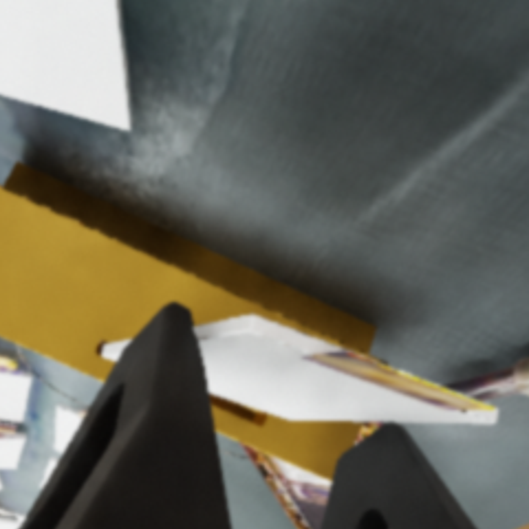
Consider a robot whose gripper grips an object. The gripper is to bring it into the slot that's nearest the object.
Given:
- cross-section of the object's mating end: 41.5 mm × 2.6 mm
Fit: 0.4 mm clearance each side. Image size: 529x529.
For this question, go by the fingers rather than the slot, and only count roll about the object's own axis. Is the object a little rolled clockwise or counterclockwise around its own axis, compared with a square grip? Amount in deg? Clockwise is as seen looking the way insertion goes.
Counterclockwise, 8°

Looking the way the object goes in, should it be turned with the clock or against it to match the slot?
With it

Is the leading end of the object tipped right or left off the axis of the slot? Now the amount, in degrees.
Left, 19°

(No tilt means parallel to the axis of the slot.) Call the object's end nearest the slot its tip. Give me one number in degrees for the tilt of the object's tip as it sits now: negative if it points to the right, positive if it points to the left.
+19°

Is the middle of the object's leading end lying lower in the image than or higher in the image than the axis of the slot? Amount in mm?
Lower, 0.2 mm

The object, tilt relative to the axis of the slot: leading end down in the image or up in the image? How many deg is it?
0°

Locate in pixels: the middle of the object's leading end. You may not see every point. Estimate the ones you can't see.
[200, 383]

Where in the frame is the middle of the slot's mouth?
[182, 383]

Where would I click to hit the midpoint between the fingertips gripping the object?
[269, 385]

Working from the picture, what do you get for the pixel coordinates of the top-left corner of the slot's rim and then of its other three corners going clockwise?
[100, 339], [268, 413], [262, 427], [94, 352]

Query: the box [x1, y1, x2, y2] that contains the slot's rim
[94, 339, 268, 427]

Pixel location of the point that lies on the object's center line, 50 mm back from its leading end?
[350, 379]

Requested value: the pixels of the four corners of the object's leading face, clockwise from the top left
[103, 343], [292, 408], [289, 420], [99, 356]

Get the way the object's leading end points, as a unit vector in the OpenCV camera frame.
[-0.44, 0.06, 0.89]

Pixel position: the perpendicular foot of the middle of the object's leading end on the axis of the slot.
[199, 382]

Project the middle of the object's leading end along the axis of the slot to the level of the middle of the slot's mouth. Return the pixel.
[183, 384]
